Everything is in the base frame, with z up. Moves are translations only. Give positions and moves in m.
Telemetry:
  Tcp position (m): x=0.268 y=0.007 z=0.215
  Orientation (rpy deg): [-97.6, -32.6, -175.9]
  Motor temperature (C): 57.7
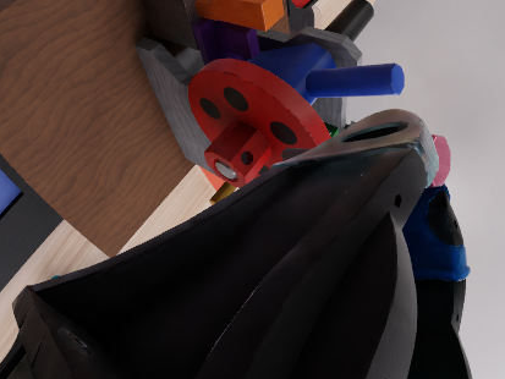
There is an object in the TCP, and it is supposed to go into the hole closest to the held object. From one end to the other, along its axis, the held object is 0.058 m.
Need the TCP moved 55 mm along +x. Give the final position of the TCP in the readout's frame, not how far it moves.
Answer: x=0.323 y=0.007 z=0.215
